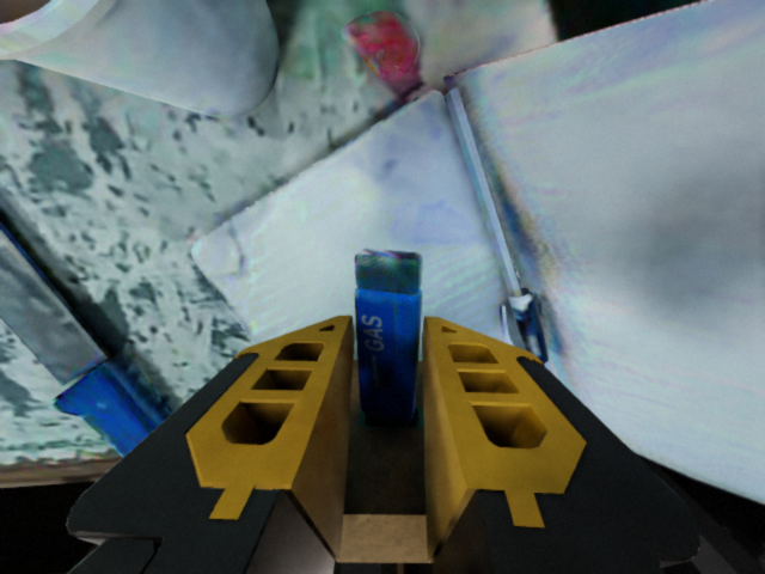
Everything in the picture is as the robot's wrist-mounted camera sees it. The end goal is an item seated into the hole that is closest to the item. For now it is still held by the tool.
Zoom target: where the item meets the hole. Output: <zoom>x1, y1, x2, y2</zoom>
<zoom>210, 170, 520, 480</zoom>
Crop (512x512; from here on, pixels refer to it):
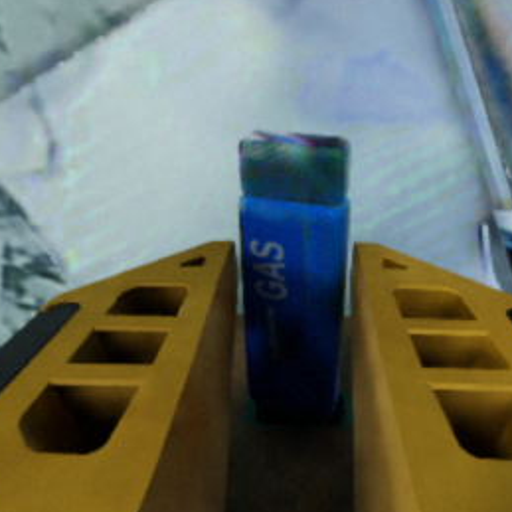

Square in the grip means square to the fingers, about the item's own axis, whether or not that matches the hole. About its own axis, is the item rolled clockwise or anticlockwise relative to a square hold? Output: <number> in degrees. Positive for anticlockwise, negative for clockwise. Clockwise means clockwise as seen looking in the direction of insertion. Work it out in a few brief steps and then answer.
Across its leading end, its midline runs from (253, 389) to (334, 410)
Square in the fingers, that would run from (250, 398) to (335, 400)
So it's rolled about 15° clockwise
Answer: -15

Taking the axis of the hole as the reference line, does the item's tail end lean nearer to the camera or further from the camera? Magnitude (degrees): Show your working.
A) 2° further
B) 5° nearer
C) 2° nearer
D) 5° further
Leading end at (292, 399)
50 mm back along its center line: (294, 218)
If it were straight, that would be at (298, 209)
The difference has a component of 8.2 px nearer to the camera
At about 1.81 px/mm, that's 8.2 / 1.81 = 4.5 mm
Its tail end leans asin(4.5 / 50) = 5° that way, so its leading end points further from the camera
Answer: B

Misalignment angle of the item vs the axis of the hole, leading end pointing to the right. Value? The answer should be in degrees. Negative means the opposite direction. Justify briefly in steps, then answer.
Leading end at (292, 399)
50 mm back along its center line: (294, 218)
If it were straight, that would be at (298, 209)
The difference has a component of 3.7 px to the left
At about 4.91 px/mm, that's 3.7 / 4.91 = 0.8 mm
Its tail end leans asin(0.8 / 50) = 1° that way, so its leading end points to the right
Answer: 1

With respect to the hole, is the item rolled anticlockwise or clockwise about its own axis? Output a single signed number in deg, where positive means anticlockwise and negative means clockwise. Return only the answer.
-18

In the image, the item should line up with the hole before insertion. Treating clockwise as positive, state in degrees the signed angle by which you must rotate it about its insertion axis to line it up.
-18°

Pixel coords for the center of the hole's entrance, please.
(299, 406)

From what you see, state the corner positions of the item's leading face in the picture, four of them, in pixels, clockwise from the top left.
(260, 375), (338, 394), (330, 427), (246, 404)

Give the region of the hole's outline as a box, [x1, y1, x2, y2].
[253, 389, 346, 425]

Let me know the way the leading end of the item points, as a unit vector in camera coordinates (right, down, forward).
[0.00, 0.91, 0.41]

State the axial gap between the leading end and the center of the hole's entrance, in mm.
1.9
